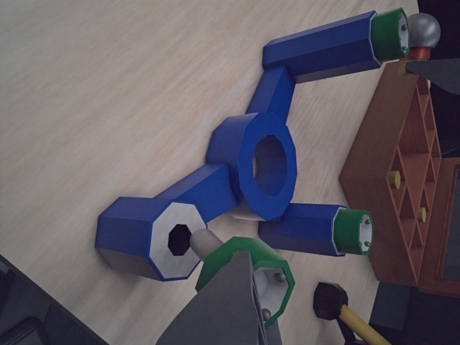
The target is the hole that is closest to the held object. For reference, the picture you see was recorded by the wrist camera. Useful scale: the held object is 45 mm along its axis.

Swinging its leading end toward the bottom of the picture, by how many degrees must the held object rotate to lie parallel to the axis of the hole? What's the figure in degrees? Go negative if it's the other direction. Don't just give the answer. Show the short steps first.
Leading end at (199, 238)
20 mm back along its center line: (222, 261)
If it were straight, that would be at (235, 242)
The difference has a component of 20.5 px toward the bottom of the picture
At about 2.57 px/mm, that's 20.5 / 2.57 = 8.0 mm
Its back end leans asin(8.0 / 20) = 24° that way, so its leading end points toward the top of the picture
=> 24
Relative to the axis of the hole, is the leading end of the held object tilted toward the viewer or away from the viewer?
away
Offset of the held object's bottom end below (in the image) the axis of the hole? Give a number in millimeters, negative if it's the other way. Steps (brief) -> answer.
Leading end at (199, 238), hole at (179, 239)
Gap along the axis ≈ 10.8 mm
Pushed straight in, it lands at (182, 235)
Its miss has a component of 4.5 px toward the top of the picture
Scale that way ≈ 2.24 px/mm
Offset = 4.5 / 2.24 = 2.0 mm
=> -2.0
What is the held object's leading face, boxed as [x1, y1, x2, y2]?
[188, 227, 210, 248]
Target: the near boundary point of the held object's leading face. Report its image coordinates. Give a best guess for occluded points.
(189, 235)
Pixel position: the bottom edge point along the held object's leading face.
(195, 248)
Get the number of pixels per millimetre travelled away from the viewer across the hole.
1.6
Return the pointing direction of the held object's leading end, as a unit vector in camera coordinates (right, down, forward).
[-0.52, -0.33, 0.79]
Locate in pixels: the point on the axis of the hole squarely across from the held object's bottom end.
(197, 242)
